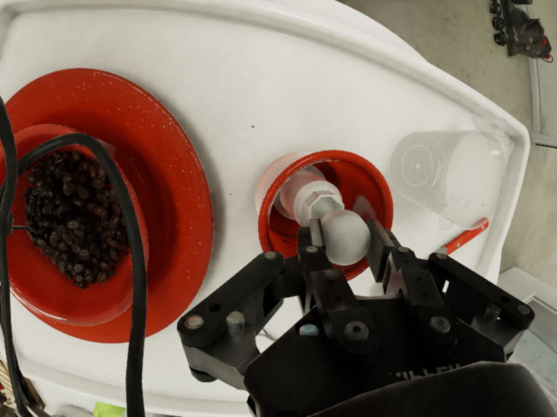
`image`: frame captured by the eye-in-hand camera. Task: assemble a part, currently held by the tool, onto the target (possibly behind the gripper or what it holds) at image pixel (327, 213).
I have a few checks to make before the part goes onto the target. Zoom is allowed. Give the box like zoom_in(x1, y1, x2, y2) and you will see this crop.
zoom_in(270, 150, 390, 270)
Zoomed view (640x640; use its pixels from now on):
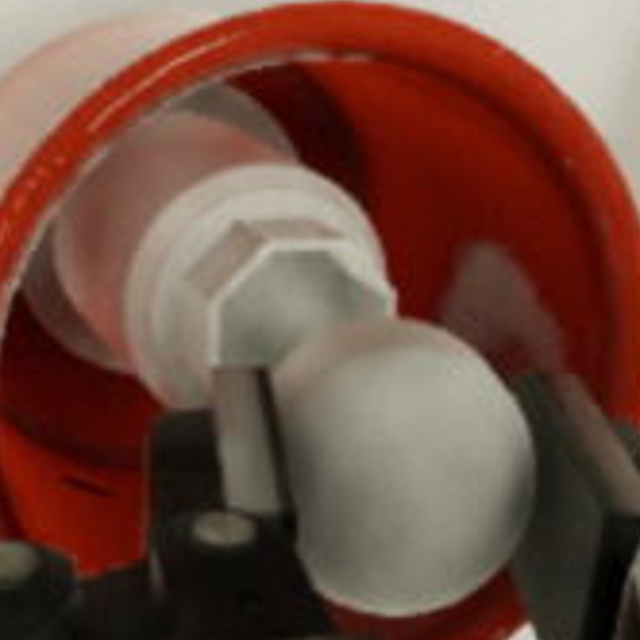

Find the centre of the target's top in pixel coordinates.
[305, 337]

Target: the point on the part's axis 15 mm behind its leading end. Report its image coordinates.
[405, 486]

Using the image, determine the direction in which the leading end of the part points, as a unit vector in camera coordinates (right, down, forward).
[0.05, -0.11, 0.99]

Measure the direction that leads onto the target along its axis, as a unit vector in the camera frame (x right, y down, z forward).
[-0.19, -0.26, 0.95]

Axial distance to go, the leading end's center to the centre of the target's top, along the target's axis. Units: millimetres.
17.5 mm

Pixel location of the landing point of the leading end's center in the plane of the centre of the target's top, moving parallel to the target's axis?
[327, 407]

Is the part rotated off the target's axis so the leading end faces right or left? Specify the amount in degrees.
right, 13.7°

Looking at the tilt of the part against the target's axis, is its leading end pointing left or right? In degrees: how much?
right, 13.7°

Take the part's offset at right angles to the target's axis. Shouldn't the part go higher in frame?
Yes

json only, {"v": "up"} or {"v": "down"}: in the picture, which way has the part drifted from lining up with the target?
{"v": "down"}

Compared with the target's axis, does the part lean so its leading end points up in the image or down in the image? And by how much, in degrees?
down, 8.9°
